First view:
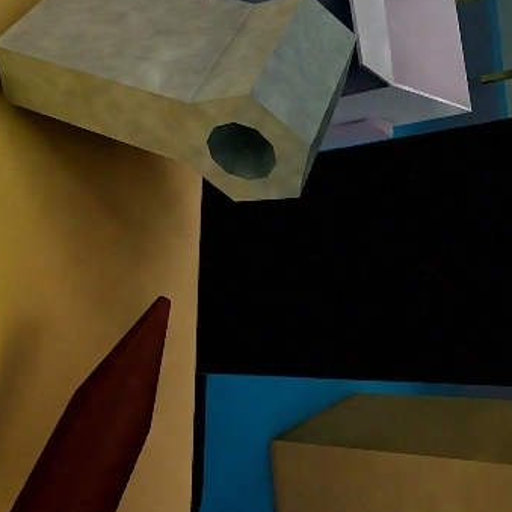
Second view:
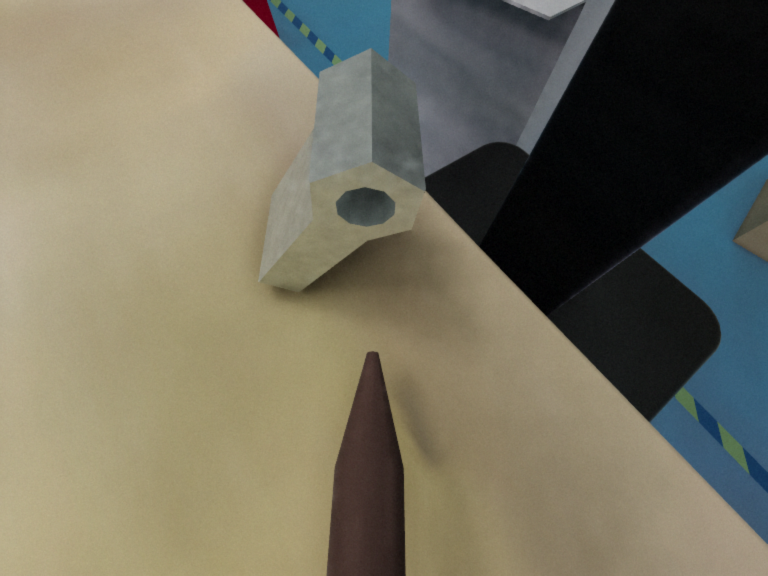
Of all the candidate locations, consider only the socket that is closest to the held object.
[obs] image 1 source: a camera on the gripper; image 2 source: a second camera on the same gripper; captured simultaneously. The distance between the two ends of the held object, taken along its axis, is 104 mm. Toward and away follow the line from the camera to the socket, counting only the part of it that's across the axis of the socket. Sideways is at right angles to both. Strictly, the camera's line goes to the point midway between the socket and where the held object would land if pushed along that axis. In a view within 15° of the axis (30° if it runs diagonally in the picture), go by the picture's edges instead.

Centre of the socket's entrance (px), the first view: [241, 152]
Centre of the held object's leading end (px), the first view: [164, 300]
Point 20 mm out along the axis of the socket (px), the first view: [193, 242]
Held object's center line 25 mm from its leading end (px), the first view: [76, 483]
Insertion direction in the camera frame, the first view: [0.33, -0.66, 0.67]
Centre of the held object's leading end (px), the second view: [372, 353]
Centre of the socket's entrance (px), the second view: [365, 208]
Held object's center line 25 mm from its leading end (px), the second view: [367, 538]
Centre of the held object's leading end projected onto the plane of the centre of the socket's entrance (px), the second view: [371, 211]
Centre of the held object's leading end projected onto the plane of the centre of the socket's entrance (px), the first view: [239, 158]
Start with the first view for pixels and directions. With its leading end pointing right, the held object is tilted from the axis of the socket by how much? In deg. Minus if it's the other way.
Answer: -2.0
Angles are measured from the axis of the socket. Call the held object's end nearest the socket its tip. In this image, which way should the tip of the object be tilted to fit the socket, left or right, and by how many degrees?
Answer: Right, 2.0 degrees
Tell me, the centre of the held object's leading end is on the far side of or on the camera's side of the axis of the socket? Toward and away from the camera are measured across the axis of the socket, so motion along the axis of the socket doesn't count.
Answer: Far side
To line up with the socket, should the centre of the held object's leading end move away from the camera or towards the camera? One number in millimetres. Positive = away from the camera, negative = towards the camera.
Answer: -2
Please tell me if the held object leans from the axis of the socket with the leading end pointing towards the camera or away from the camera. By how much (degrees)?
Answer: Away, 5.4°
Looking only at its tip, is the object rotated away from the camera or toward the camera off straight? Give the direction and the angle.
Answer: Away from the camera, 5.4°
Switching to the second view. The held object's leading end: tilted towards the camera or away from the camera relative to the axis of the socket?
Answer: Away
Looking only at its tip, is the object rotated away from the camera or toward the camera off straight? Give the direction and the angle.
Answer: Away from the camera, 5.4°
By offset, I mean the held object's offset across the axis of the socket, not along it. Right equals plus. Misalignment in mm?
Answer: 1 mm
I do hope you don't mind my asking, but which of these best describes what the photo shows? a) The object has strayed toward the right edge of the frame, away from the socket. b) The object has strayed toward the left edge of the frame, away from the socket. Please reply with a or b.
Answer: a
